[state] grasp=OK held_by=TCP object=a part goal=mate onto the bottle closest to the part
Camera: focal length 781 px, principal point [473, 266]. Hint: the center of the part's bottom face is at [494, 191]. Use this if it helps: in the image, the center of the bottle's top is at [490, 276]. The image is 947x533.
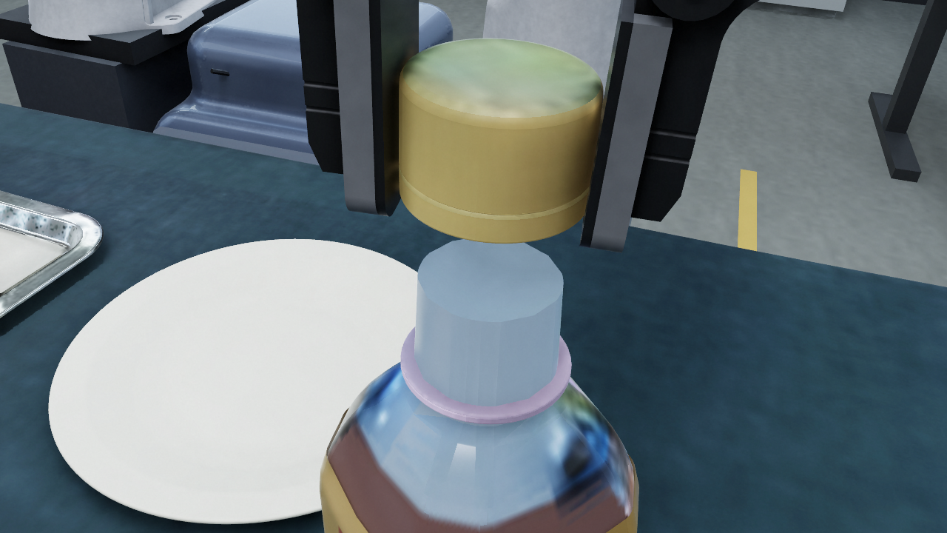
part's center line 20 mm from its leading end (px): [502, 78]
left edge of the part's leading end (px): [400, 184]
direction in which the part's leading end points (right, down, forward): [-0.05, 0.81, 0.59]
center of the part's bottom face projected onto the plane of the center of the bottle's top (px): [488, 282]
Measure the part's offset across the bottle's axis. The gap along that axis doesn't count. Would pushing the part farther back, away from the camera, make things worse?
No
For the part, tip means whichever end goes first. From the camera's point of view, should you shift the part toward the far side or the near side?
The far side
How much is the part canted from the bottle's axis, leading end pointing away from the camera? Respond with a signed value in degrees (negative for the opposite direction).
1
